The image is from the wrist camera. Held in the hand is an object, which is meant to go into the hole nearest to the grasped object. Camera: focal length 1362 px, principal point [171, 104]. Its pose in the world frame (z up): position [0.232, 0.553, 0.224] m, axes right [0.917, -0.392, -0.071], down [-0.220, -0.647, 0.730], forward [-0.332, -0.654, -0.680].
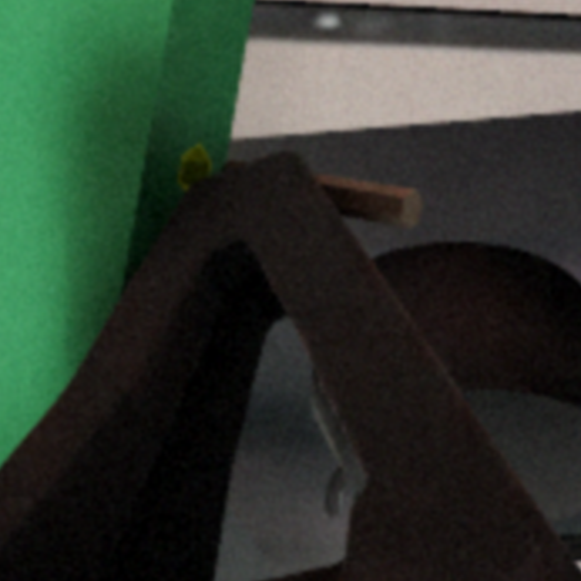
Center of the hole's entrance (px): [195, 170]
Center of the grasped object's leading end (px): [228, 177]
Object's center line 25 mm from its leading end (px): [398, 206]
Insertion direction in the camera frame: [-0.81, -0.09, 0.58]
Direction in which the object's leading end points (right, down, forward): [-0.73, -0.10, 0.68]
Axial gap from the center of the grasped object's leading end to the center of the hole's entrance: 2.4 mm
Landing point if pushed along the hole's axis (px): [212, 174]
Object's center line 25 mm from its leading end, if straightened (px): [412, 204]
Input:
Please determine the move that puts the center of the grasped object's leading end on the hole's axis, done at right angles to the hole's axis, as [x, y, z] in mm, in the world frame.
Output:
[-0.8, 3.4, 1.9]
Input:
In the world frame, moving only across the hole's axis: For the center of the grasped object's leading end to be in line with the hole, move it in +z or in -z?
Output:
+z
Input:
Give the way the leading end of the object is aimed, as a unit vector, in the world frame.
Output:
[-0.87, -0.10, -0.48]
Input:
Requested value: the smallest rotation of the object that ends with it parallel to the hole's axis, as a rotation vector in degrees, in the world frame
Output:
[2, 5, -5]
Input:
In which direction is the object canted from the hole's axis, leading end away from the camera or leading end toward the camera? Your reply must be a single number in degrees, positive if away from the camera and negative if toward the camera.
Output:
7
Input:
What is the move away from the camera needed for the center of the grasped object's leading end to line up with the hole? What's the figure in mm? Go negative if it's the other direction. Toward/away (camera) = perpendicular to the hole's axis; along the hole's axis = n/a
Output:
-4.0
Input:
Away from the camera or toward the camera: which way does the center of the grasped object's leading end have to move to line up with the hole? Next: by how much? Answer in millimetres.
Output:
Toward, 4.0 mm
